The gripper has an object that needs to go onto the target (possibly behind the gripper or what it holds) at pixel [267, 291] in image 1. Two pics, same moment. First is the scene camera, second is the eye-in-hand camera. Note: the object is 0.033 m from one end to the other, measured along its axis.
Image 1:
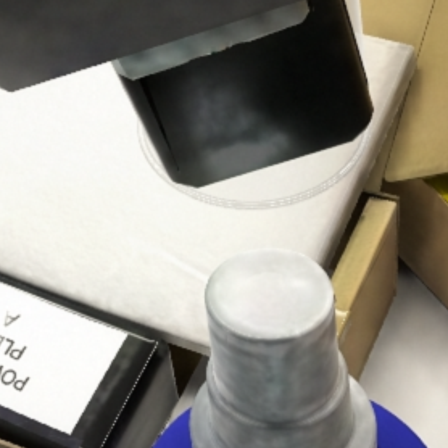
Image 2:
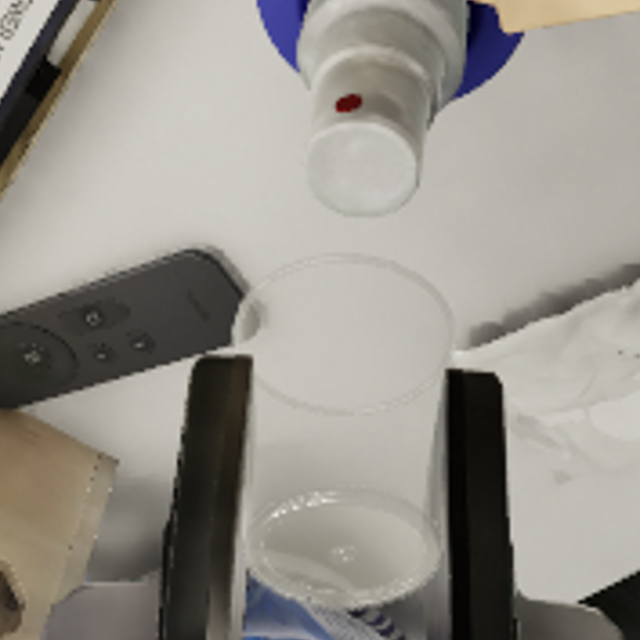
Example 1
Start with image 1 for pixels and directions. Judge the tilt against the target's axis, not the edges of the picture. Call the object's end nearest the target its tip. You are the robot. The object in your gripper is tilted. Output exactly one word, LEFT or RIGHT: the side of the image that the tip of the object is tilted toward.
LEFT
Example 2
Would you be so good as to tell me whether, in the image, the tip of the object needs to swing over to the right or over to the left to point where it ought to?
It needs to swing 1.9° over to the right.
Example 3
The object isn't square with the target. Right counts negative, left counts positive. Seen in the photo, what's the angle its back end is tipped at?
-1.9°
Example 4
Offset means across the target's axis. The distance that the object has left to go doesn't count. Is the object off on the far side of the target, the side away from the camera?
No
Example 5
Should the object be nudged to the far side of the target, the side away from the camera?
Yes
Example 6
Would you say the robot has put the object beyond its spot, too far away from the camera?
No
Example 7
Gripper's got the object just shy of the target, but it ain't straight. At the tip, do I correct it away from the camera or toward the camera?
Toward
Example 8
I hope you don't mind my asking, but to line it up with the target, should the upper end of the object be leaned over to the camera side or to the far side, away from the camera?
Far side
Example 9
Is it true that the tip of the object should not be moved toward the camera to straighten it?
No
